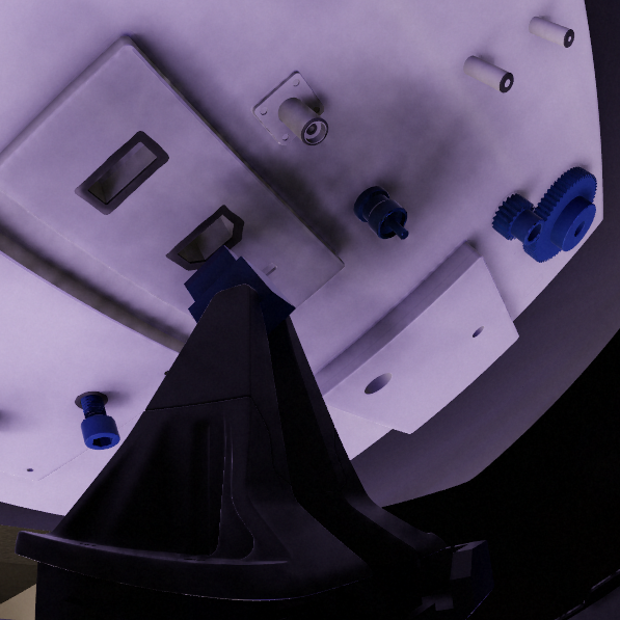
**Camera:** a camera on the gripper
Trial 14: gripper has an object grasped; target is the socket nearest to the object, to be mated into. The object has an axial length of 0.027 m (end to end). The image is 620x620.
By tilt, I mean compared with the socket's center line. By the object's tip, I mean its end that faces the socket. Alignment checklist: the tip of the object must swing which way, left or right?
right

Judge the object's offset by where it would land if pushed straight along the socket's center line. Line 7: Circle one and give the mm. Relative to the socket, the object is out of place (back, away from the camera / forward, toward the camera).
Back, away from the camera, 3 mm

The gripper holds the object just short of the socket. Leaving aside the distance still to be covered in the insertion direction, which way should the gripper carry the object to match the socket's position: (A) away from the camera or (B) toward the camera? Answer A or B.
B

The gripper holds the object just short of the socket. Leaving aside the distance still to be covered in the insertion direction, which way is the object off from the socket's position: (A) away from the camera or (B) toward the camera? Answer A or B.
A

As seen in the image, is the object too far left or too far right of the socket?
Too far left
